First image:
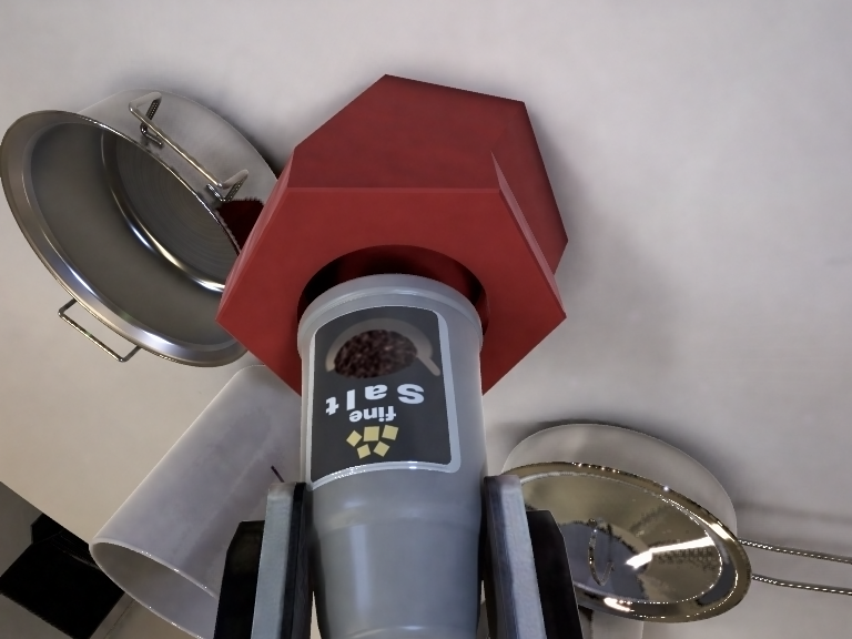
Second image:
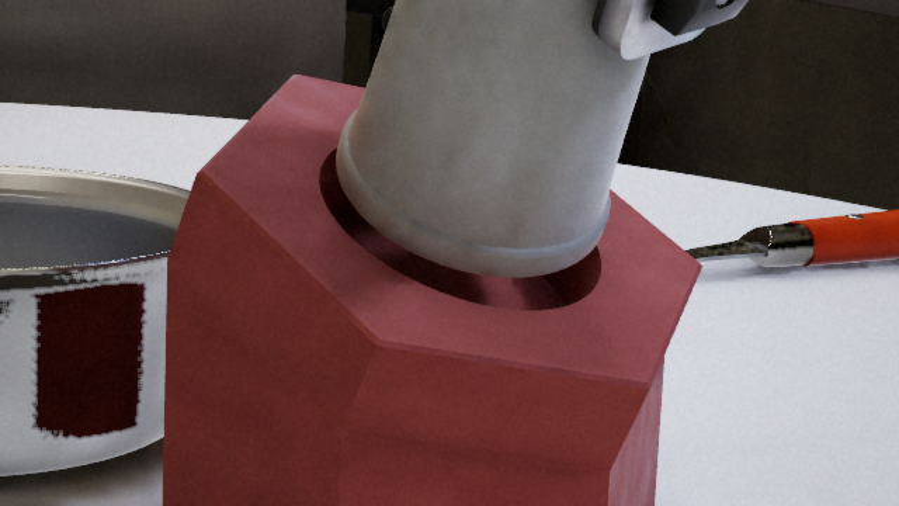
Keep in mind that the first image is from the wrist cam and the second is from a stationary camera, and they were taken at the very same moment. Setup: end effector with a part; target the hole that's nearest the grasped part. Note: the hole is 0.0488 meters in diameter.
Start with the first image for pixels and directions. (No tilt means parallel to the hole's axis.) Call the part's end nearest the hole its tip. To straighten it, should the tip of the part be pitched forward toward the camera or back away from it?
The tip should be pitched back away from the camera.
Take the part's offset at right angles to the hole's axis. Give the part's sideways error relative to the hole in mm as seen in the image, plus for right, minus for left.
-1.0 mm
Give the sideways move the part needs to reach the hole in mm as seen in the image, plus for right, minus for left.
+1.0 mm
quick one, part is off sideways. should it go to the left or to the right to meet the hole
to the right
